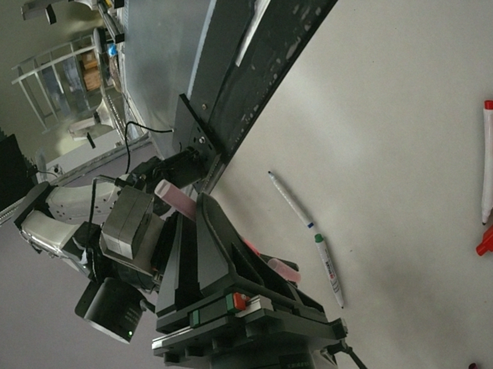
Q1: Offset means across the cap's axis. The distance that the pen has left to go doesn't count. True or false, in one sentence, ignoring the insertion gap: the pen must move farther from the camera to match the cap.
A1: False, it must not move farther from the camera.
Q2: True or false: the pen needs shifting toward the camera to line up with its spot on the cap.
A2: True
